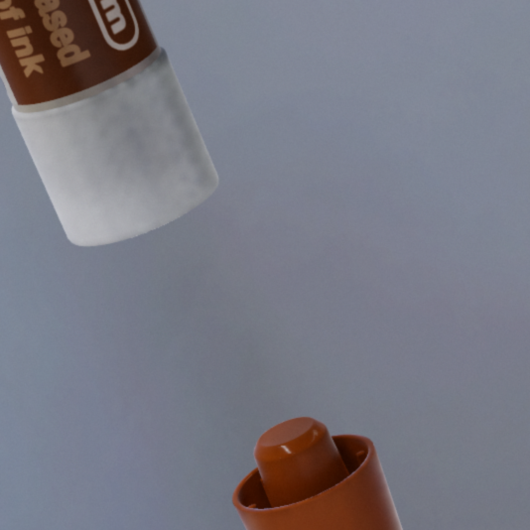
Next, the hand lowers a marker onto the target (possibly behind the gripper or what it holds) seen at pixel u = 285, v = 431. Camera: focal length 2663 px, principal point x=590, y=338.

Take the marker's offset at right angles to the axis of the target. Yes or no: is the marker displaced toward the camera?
Yes
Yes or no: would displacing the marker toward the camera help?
No
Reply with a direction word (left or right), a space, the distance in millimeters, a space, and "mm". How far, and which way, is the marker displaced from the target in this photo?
left 4.9 mm
